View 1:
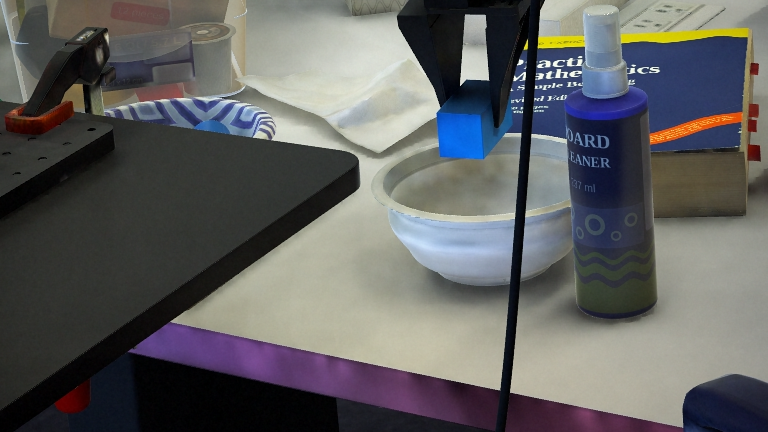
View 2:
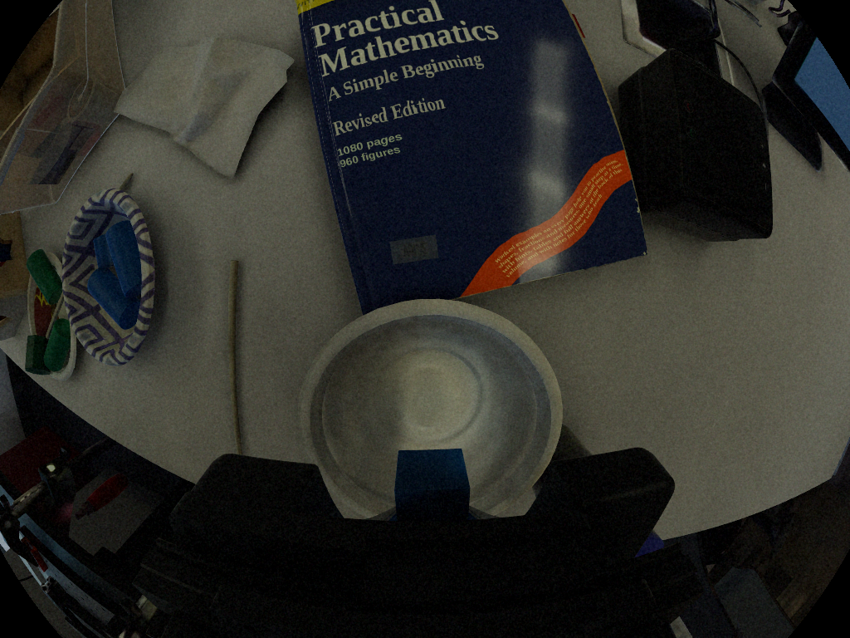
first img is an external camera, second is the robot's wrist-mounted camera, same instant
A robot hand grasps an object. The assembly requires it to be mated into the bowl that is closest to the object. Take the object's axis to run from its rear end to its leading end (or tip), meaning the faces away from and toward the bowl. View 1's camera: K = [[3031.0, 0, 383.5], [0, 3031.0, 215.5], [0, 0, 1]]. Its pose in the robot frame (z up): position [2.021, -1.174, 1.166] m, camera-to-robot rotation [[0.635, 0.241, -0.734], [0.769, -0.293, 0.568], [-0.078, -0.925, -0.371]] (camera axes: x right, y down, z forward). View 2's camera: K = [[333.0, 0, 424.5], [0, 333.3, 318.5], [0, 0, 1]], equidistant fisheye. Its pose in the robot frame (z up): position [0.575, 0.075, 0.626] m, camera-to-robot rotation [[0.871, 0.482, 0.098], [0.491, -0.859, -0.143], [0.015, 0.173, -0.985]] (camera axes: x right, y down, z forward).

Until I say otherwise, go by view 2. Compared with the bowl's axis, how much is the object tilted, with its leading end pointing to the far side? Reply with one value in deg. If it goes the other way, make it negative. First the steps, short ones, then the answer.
Leading end at (431, 496)
10 mm back along its center line: (431, 509)
If it were straight, that would be at (431, 509)
The difference has a component of 0.2 px to the far side
At about 1.45 px/mm, that's 0.2 / 1.45 = 0.1 mm
Its rear end leans asin(0.1 / 10) = 1° that way, so its leading end points to the near side
=> -1

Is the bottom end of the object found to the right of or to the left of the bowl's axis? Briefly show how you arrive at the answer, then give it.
Leading end at (431, 496), bowl at (431, 436)
Gap along the axis ≈ 31.1 mm
Pushed straight in, it lands at (429, 463)
Its miss has a component of 3.2 px left
Scale that way ≈ 1.75 px/mm
Offset = 3.2 / 1.75 = 1.8 mm
=> left

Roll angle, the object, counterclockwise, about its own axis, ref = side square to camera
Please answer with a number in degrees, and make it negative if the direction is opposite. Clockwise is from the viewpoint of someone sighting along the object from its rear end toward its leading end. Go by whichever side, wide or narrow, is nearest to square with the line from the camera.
-1

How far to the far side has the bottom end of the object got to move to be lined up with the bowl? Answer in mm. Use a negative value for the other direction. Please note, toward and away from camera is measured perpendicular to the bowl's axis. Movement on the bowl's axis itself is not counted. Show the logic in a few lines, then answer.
View 2: leading end at (431, 496), bowl at (431, 436)
View 1: leading end at (476, 141), bowl at (490, 175)
Let g be the gap along the axis, d the offset away from view 2's camera, and s the offset to the right in view 2
s ≈ -1.8 mm
In view 2 it looks 31.8 mm out along the axis: 0.5 g + 0.86 d + 0.01 s = 31.8
In view 1 it looks 22.7 mm out along the axis: 0.93 g - 0.34 d - 0.11 s = 22.7
Solving: g = 31.1 mm, d = 18.9 mm
=> -18.9

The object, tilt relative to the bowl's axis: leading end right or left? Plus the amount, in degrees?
0 degrees
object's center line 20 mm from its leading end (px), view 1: (474, 111)
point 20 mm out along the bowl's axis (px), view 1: (488, 146)
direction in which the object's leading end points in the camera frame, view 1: [0.08, 0.92, 0.38]
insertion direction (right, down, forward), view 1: [0.08, 0.93, 0.37]
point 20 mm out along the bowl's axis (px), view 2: (432, 455)
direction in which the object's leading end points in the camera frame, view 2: [-0.02, -0.19, 0.98]
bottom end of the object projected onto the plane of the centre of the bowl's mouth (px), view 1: (479, 186)

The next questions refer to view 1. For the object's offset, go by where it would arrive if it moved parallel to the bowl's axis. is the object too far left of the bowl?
yes
